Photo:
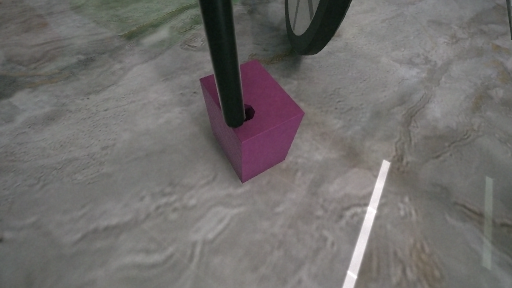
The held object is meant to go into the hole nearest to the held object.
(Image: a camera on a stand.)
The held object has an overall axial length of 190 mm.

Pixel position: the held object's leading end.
(235, 123)
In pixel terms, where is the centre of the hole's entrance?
(243, 112)
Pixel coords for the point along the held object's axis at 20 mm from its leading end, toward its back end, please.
(227, 76)
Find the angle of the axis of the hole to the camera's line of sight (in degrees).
40
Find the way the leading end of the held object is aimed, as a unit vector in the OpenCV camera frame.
[0.05, 0.68, 0.73]
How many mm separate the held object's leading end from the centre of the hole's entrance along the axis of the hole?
1.0 mm
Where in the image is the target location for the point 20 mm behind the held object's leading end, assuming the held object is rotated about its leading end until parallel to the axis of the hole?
(233, 85)
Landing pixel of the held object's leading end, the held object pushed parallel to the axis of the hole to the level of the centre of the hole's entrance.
(235, 124)
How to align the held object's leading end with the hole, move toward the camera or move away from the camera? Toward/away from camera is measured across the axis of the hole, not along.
Away
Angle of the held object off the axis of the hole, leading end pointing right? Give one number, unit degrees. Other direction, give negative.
5
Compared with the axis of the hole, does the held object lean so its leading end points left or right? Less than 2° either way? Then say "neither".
Right
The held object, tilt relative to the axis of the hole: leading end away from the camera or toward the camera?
Toward
